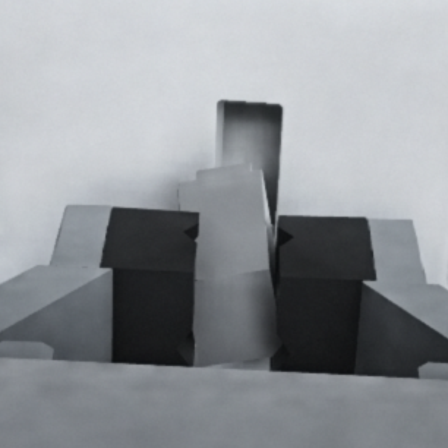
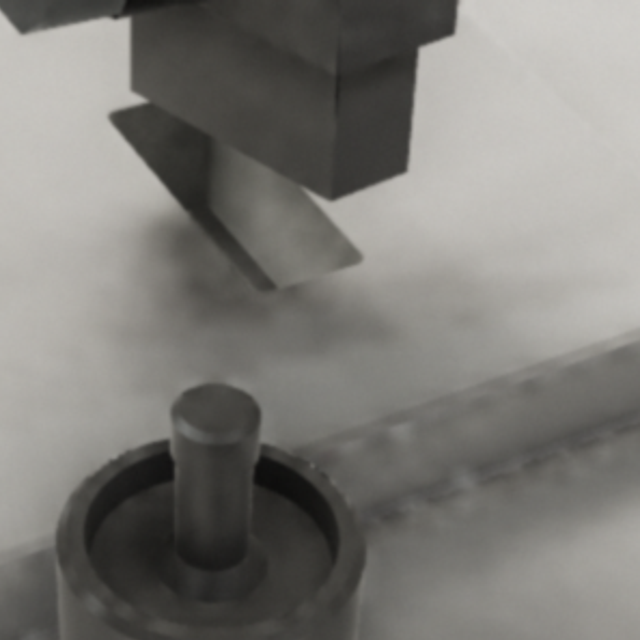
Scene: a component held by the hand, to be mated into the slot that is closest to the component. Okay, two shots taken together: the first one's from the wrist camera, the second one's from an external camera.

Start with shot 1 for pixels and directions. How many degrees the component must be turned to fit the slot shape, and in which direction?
13° clockwise

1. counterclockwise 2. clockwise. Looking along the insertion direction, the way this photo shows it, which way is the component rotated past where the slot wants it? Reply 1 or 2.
1

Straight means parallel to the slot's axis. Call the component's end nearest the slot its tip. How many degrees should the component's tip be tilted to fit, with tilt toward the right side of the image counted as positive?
3°

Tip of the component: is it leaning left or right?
Left.

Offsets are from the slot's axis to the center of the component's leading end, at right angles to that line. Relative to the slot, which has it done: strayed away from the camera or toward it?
away

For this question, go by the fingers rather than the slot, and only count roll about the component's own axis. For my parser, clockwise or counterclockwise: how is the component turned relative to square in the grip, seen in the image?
counterclockwise

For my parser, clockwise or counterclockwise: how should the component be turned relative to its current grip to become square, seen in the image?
clockwise

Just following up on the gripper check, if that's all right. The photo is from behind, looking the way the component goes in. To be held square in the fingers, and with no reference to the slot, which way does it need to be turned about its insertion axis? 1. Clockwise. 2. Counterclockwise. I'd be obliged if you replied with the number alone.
1

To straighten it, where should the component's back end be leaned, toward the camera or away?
It should be leaned away from the camera.

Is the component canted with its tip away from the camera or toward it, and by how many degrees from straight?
Tip away from the camera, 9°

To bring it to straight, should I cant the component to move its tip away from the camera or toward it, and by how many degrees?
Tip toward the camera, 9°
